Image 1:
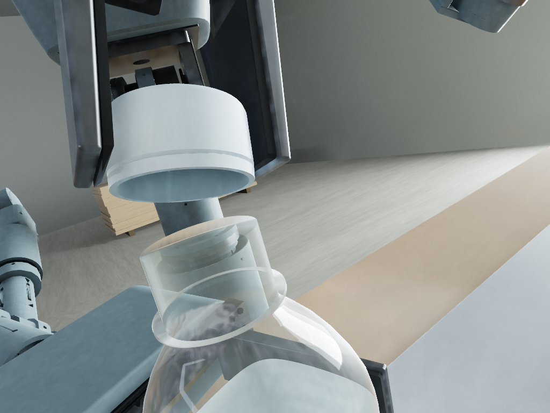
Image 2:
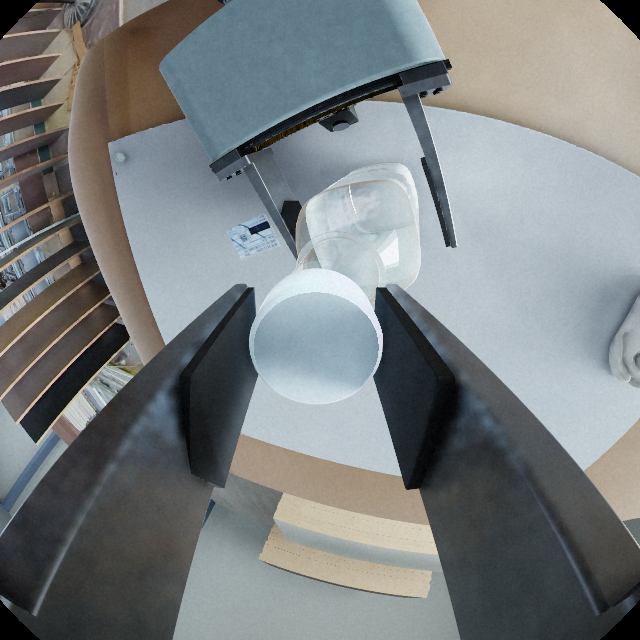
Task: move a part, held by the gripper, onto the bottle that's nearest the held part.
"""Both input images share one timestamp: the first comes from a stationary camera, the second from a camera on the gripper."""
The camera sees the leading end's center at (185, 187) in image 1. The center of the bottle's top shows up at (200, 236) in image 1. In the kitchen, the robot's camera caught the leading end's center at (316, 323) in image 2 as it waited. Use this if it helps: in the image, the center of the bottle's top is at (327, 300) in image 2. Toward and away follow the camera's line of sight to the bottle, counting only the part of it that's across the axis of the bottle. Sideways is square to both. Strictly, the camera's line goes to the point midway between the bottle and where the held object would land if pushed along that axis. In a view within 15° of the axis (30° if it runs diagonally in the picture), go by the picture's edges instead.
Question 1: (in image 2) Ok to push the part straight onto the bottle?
Not yet. Tilt the part's tail end 10° left and 21° away from the camera, pivoting on its leading end. Then slide it straight on.
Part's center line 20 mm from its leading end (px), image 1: (178, 117)
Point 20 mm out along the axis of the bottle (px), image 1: (177, 166)
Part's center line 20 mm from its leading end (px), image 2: (316, 352)
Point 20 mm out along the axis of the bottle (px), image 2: (309, 333)
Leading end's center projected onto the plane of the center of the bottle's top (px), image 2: (328, 301)
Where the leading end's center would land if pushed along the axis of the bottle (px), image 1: (201, 236)
